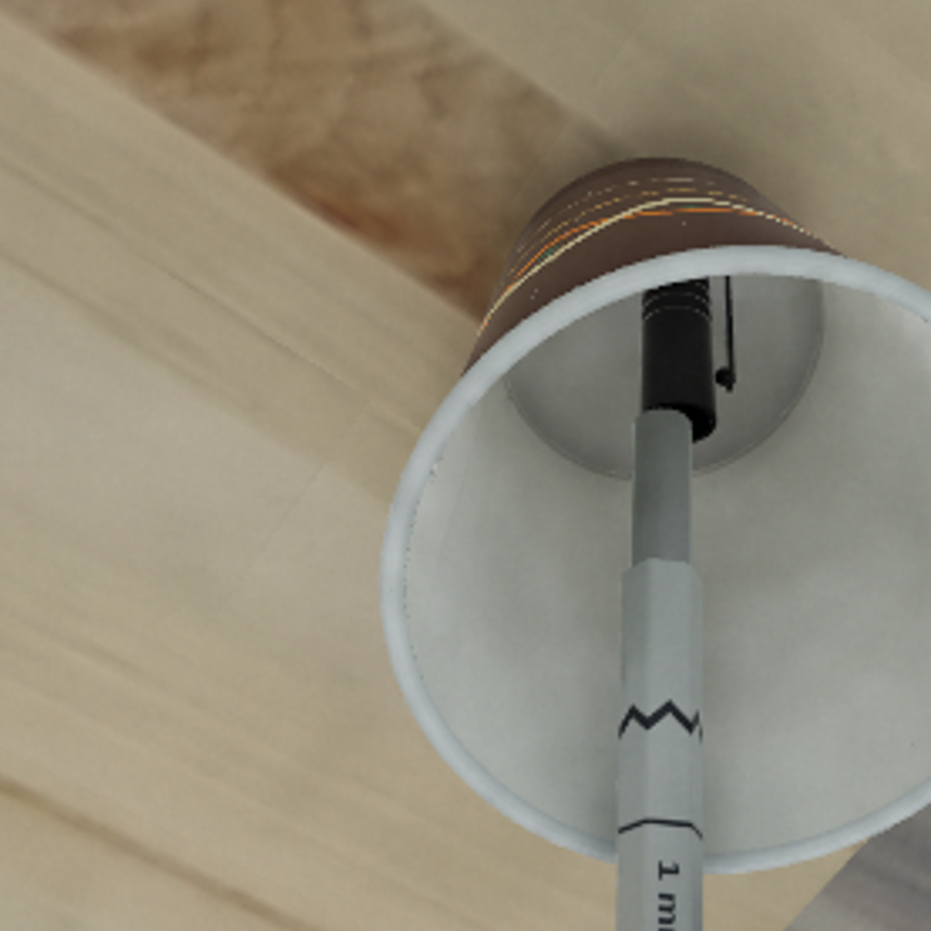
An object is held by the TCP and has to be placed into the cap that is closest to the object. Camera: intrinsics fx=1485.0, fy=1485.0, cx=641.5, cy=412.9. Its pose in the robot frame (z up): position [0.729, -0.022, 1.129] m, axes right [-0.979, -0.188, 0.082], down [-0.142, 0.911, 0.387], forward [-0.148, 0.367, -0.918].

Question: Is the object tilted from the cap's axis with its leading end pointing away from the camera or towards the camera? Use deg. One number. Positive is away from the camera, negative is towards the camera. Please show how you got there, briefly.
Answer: If it were straight, the object would be seen about 55° from end-on
It's seen about 55° from end-on
Its tail end leans 55 - 55 = 0°
Final answer: 0
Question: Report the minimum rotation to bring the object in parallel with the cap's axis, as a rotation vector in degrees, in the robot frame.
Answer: [0, -1, 0]
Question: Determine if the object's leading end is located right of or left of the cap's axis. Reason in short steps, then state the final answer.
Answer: Leading end at (662, 425), cap at (678, 423)
Gap along the axis ≈ 2.4 mm
Pushed straight in, it lands at (661, 412)
Its miss has a component of 16.1 px left
Scale that way ≈ 6.38 px/mm
Offset = 16.1 / 6.38 = 2.5 mm
Final answer: left
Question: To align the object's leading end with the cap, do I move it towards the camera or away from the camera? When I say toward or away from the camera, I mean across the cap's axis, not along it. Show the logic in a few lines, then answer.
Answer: Leading end at (662, 425), cap at (678, 423)
Gap along the axis ≈ 2.4 mm
Pushed straight in, it lands at (661, 412)
Its miss has a component of 11.2 px towards the camera
Scale that way ≈ 3.66 px/mm
Offset = 11.2 / 3.66 = 3.1 mm
Final answer: away
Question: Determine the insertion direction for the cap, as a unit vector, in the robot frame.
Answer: [0.03, -0.53, -0.85]
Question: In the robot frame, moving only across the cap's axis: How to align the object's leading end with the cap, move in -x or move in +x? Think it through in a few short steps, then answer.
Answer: Move right ≈ 2.5 mm, along [-0.97, -0.21, 0.09]
Move away from the camera ≈ 3.1 mm, along [-0.23, 0.82, -0.53]
x: 2.5 × -0.97 + 3.1 × -0.23 = -3.1 mm
Final answer: -x
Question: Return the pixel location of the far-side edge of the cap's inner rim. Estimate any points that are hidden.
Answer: (678, 442)
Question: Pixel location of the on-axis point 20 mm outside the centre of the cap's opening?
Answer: (680, 533)
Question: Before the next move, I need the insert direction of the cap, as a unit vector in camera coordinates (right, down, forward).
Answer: [0.00, -0.82, 0.58]
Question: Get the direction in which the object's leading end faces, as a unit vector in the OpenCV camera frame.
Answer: [0.01, -0.82, 0.58]
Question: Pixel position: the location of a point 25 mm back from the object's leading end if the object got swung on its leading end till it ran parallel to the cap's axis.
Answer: (663, 566)
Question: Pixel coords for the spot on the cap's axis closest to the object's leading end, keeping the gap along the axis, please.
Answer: (678, 436)
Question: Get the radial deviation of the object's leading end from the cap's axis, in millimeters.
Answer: 4.0
